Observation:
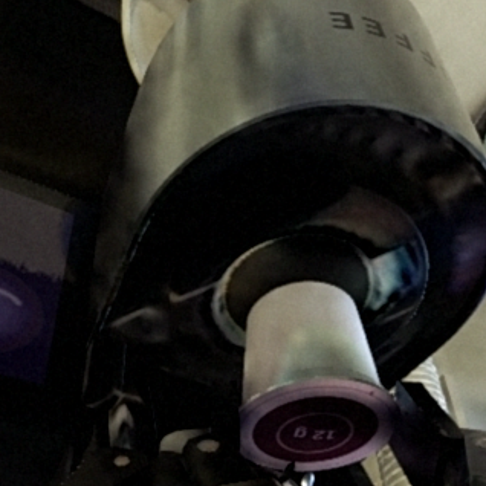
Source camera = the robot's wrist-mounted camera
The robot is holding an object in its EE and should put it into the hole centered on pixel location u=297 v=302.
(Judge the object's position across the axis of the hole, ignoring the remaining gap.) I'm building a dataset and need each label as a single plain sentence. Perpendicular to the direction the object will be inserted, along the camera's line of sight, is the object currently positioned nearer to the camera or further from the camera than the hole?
It is positioned further from the camera.

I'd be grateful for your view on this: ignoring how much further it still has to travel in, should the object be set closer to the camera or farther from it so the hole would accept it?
closer
